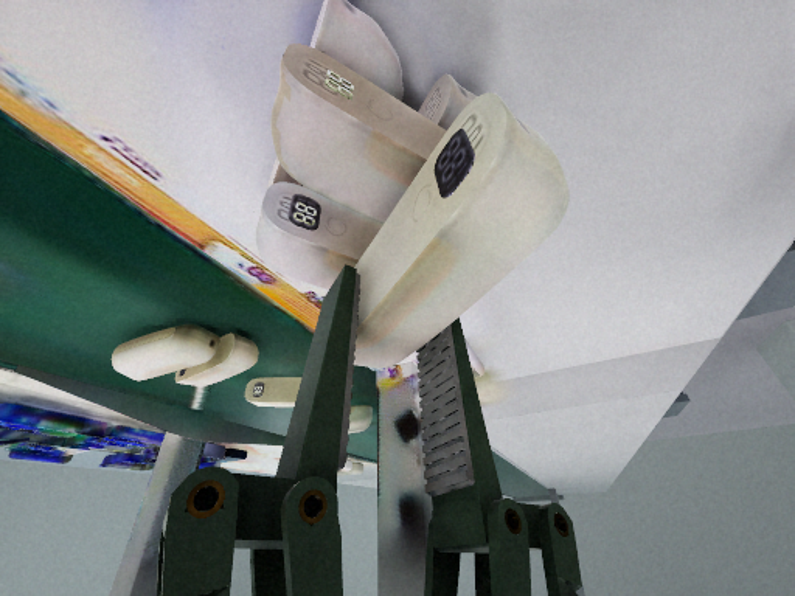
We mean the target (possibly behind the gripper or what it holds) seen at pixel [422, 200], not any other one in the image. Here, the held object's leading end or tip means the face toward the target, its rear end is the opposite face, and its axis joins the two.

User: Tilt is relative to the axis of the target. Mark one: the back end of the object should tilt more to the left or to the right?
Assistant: left
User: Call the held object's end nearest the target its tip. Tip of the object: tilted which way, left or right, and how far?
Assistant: 2° to the left
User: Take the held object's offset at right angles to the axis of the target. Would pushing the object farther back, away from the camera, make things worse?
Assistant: Yes
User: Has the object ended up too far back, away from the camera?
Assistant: Yes
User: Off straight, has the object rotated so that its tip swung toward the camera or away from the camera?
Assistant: Away from the camera
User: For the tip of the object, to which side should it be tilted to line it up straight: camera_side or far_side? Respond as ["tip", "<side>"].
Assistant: ["tip", "camera_side"]
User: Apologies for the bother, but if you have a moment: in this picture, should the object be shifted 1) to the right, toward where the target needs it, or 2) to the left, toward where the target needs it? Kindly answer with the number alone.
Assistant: 1
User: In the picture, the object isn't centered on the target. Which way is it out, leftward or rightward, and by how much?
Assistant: Leftward, 5.1 mm
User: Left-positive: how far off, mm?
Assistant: 5.1 mm
